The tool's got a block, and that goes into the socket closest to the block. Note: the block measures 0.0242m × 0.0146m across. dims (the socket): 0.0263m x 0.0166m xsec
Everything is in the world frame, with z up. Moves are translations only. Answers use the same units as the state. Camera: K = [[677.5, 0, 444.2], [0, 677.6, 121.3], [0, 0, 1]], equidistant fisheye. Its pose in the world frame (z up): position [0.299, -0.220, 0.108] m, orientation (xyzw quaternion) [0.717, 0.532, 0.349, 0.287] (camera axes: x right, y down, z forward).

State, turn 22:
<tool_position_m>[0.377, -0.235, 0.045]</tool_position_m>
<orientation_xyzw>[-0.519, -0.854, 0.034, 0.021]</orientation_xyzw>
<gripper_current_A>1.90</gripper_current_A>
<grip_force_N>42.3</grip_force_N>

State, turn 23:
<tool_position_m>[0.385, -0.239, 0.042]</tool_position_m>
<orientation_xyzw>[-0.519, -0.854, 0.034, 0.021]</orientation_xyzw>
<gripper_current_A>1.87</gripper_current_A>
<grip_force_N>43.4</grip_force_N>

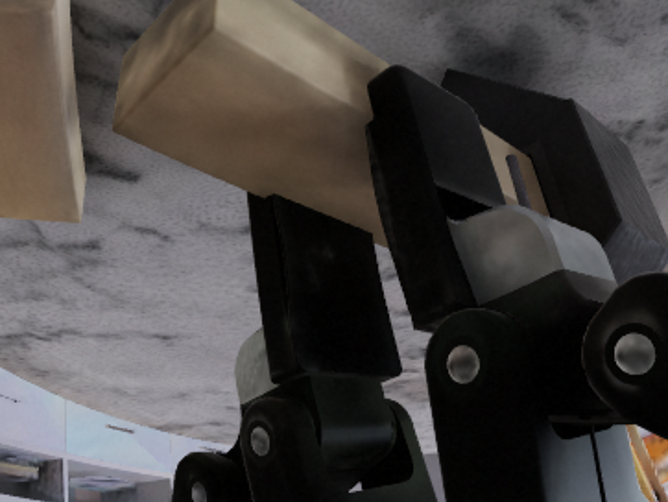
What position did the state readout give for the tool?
[0.385, -0.239, 0.042]
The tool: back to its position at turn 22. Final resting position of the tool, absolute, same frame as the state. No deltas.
[0.377, -0.235, 0.045]
